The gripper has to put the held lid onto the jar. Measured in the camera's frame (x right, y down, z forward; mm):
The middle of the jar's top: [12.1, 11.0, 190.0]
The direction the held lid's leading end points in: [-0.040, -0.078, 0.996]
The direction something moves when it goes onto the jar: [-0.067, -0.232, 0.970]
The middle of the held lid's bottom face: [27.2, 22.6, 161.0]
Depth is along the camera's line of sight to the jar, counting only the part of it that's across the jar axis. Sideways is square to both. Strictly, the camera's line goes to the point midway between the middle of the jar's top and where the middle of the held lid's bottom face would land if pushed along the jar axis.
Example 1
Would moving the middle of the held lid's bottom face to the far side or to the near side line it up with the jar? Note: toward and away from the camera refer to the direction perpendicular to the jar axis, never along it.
near side

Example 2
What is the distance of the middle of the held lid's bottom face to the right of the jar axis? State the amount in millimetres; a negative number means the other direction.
9.2

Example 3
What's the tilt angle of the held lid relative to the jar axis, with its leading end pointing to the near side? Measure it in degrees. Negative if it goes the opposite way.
-9
